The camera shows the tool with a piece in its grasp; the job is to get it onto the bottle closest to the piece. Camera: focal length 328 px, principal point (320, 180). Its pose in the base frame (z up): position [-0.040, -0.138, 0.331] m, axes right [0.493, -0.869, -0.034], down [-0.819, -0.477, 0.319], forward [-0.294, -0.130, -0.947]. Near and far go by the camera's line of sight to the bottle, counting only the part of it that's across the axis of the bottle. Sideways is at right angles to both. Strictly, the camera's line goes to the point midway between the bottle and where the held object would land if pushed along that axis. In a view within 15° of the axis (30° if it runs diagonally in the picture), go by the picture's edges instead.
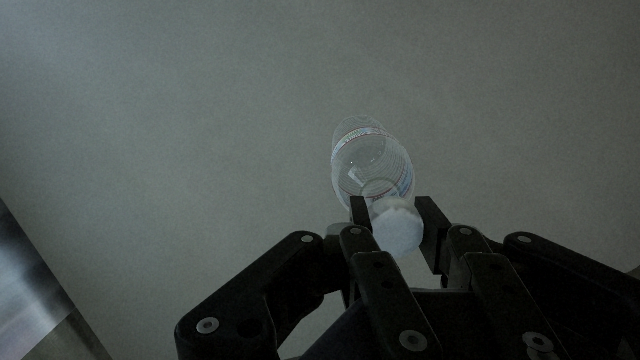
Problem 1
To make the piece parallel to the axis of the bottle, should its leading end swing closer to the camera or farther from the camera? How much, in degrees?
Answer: farther, 1°

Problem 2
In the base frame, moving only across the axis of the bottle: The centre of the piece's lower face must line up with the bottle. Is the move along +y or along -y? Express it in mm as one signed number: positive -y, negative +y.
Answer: 5

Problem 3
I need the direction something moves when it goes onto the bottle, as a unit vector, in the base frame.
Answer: [0.00, 0.00, -1.00]

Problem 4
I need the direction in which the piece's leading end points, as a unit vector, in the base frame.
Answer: [0.00, 0.02, -1.00]

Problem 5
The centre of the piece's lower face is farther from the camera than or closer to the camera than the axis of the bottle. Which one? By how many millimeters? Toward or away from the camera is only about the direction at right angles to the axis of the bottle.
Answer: closer, 7 mm

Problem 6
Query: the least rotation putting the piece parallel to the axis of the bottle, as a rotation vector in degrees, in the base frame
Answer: [-1, 0, 0]

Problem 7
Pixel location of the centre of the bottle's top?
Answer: (382, 203)

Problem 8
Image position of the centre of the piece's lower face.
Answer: (390, 222)

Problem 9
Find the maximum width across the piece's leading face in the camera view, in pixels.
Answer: 58 px

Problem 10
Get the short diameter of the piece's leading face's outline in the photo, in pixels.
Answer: 51 px

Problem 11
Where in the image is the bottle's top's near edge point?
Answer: (376, 187)

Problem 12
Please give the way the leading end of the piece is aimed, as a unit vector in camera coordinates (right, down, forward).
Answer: [0.02, -0.33, 0.94]

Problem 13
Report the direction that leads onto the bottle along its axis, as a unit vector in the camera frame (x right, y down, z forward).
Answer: [0.03, -0.32, 0.95]

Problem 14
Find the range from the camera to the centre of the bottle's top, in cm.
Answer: 20.4 cm

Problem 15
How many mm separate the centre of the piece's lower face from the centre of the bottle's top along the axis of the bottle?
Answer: 39 mm

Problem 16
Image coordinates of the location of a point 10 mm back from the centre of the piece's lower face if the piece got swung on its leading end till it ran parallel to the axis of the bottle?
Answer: (394, 232)

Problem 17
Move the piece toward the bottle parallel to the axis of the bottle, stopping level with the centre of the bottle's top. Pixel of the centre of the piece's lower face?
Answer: (379, 193)
